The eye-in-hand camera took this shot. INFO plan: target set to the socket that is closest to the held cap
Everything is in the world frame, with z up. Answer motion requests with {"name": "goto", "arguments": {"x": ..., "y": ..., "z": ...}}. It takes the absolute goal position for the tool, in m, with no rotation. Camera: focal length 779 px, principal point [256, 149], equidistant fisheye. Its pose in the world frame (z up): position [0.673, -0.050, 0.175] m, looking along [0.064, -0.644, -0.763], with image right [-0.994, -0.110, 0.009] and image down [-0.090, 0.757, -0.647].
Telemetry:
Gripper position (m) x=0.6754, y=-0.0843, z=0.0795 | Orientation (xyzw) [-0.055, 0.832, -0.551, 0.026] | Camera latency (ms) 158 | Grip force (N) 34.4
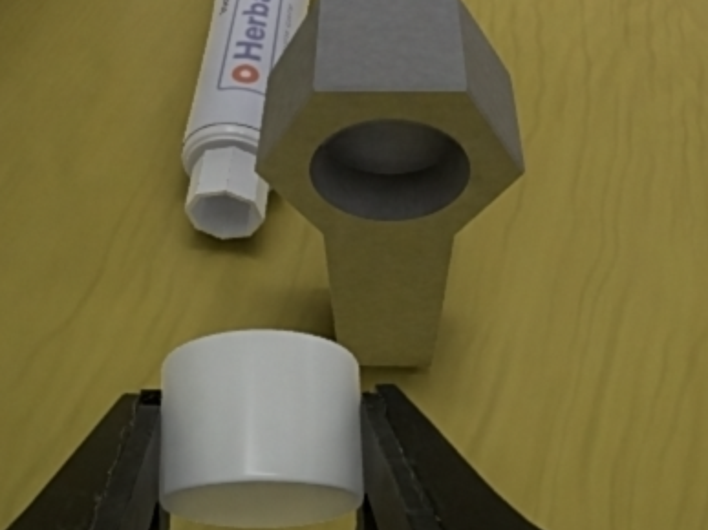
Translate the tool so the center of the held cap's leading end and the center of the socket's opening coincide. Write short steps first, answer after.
Now at x=0.6754, y=-0.0843, z=0.0795
Move by x=-0.0173, y=-0.0399, z=-0.0063
x: 0.6754 - 0.0173 = 0.6581
y: -0.0843 - 0.0399 = -0.1242
z: 0.0795 - 0.0063 = 0.0732
So: {"name": "goto", "arguments": {"x": 0.6581, "y": -0.1242, "z": 0.0732}}

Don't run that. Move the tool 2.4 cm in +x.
{"name": "goto", "arguments": {"x": 0.6994, "y": -0.0843, "z": 0.0795}}
